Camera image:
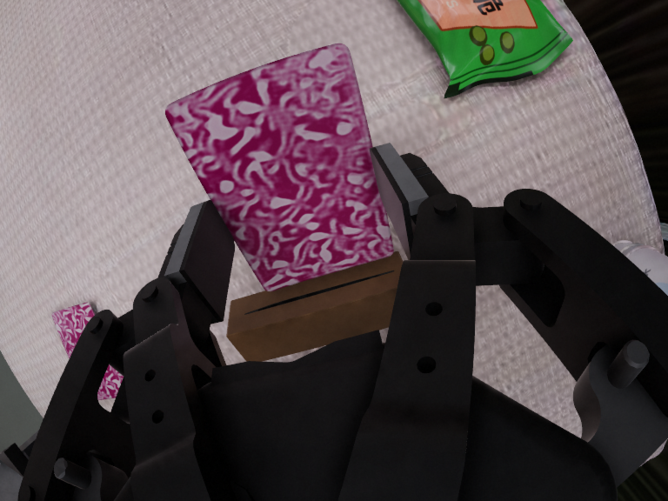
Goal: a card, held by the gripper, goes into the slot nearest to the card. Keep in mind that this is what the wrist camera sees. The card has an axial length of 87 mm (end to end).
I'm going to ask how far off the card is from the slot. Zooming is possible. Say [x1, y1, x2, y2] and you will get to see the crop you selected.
[140, 0, 540, 400]
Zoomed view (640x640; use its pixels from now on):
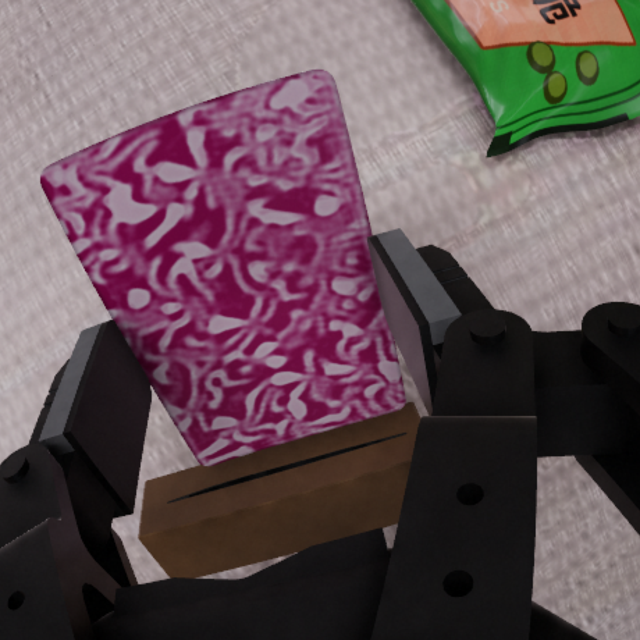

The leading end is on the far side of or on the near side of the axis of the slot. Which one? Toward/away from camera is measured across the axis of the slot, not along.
Near side

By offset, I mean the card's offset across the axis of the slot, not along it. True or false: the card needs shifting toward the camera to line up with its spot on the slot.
False

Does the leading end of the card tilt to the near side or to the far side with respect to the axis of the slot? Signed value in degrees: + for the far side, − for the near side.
6

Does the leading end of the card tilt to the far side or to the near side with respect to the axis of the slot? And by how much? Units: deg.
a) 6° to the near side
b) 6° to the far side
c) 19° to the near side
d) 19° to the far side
b

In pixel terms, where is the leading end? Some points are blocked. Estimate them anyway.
x=303, y=438

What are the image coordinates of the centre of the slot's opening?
x=283, y=468

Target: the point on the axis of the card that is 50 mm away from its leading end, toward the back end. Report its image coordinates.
x=239, y=280

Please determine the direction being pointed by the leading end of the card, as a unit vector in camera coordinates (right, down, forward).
[0.25, 0.69, 0.68]

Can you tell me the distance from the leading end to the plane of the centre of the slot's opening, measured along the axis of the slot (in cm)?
1.0 cm

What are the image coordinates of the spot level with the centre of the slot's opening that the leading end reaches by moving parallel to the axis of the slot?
x=313, y=464

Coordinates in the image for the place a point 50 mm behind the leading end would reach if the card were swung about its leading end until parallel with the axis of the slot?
x=238, y=270
